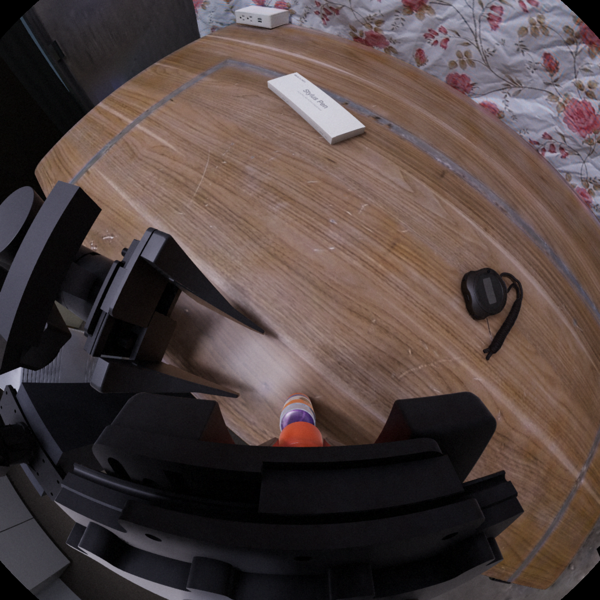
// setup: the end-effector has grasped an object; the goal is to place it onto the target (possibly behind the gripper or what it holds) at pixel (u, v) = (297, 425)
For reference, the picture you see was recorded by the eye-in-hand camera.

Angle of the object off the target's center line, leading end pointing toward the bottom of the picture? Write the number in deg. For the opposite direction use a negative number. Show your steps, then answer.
Leading end at [300, 439]
10 mm back along its center line: [300, 447]
If it were straight, that would be at [300, 444]
The difference has a component of 3.5 px toward the bottom of the picture
At about 1.53 px/mm, that's 3.5 / 1.53 = 2.3 mm
Its tail end leans asin(2.3 / 10) = 13° that way, so its leading end points toward the top of the picture
So: -13
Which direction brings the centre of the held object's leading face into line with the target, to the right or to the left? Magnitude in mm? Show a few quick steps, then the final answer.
Leading end at [300, 439], target at [297, 425]
Gap along the axis ≈ 13.3 mm
Pushed straight on, it lands at [300, 434]
Its miss has a component of 2.9 px to the right
Scale that way ≈ 1.48 px/mm
Offset = 2.9 / 1.48 = 2.0 mm
So: left, 2.0 mm
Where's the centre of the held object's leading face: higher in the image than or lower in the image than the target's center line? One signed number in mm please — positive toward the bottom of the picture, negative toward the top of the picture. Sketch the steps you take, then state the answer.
Leading end at [300, 439], target at [297, 425]
Gap along the axis ≈ 13.3 mm
Pushed straight on, it lands at [300, 434]
Its miss has a component of 9.4 px toward the bottom of the picture
Scale that way ≈ 1.38 px/mm
Offset = 9.4 / 1.38 = 6.8 mm
So: 6.8
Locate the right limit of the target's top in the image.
[315, 425]
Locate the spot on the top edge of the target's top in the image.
[297, 407]
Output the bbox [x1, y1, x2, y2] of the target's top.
[279, 408, 315, 442]
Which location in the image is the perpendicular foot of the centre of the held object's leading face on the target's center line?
[297, 429]
